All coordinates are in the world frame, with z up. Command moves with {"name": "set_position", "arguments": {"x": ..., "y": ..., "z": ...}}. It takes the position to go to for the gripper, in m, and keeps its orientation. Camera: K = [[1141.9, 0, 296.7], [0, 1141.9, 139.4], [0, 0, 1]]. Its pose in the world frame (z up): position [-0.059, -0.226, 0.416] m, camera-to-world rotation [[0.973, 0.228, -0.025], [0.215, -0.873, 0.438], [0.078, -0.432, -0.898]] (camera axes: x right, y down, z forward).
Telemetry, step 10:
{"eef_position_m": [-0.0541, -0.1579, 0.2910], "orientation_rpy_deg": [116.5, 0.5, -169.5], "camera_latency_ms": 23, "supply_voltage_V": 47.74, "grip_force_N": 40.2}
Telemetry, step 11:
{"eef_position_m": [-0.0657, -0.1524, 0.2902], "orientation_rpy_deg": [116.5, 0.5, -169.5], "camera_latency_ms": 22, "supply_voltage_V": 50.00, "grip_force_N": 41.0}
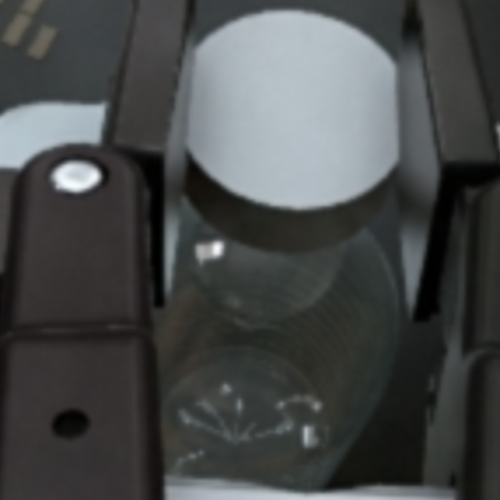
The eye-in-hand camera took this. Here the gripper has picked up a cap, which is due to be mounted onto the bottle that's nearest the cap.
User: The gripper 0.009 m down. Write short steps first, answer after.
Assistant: Now at [-0.0657, -0.1524, 0.2902]
Move by [0.0000, 0.0000, -0.0090]
x: -0.0657 + 0.0000 = -0.0657
y: -0.1524 + 0.0000 = -0.1524
z: 0.2902 - 0.0090 = 0.2812
Answer: {"name": "set_position", "arguments": {"x": -0.0657, "y": -0.1524, "z": 0.2812}}

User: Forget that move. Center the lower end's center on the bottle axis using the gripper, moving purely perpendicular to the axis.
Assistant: {"name": "set_position", "arguments": {"x": -0.0663, "y": -0.1478, "z": 0.2902}}

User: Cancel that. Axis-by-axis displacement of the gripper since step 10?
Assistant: [-0.0116, 0.0055, -0.0008]
